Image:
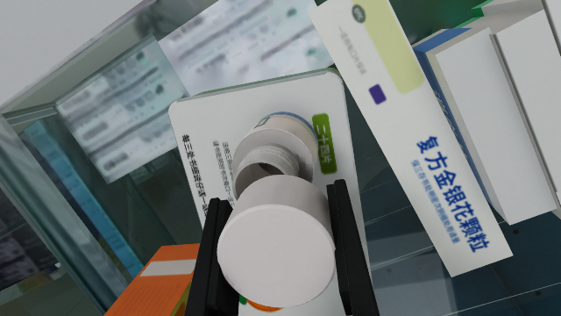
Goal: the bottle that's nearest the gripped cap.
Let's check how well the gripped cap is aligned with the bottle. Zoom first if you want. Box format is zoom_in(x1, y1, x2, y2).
zoom_in(180, 106, 390, 316)
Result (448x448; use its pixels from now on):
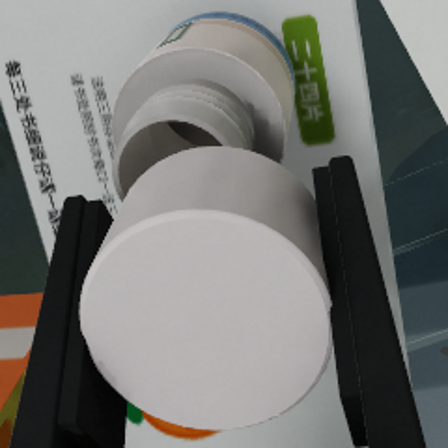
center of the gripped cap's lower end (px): (220, 245)
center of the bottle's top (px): (175, 176)
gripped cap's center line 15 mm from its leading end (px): (212, 288)
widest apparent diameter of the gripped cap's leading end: 213 px
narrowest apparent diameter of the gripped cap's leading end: 188 px
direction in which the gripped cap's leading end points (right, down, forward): [0.10, -0.32, 0.94]
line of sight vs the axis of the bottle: 27.0°
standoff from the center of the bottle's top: 8.0 mm
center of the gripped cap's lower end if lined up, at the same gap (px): (167, 194)
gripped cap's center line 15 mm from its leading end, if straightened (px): (207, 288)
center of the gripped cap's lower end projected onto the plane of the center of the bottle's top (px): (226, 225)
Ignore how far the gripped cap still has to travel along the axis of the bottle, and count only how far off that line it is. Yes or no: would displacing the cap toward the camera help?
Yes
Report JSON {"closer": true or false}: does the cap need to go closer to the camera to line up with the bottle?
{"closer": true}
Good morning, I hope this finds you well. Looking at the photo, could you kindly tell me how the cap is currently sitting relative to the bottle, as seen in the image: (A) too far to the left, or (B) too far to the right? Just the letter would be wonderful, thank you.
B
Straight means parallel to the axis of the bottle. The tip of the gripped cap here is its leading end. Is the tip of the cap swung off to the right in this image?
No.
